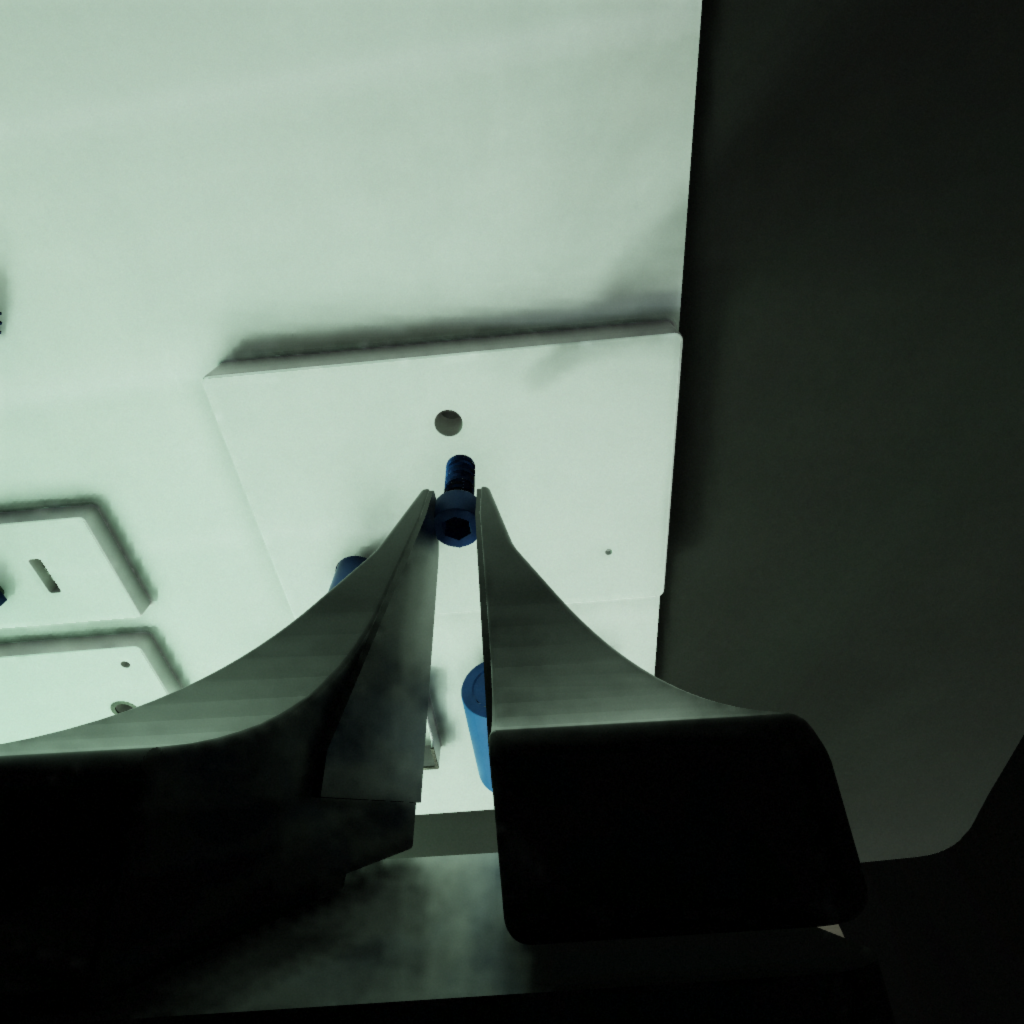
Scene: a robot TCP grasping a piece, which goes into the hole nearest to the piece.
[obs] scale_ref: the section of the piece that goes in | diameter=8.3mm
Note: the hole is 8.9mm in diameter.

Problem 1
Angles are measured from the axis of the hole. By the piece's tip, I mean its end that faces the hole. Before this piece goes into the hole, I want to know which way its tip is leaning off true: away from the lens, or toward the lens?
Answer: Toward the lens

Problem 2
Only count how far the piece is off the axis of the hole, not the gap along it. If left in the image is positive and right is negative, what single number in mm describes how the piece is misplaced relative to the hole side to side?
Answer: -5.4 mm

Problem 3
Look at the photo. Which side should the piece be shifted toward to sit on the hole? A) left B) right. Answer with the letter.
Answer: A
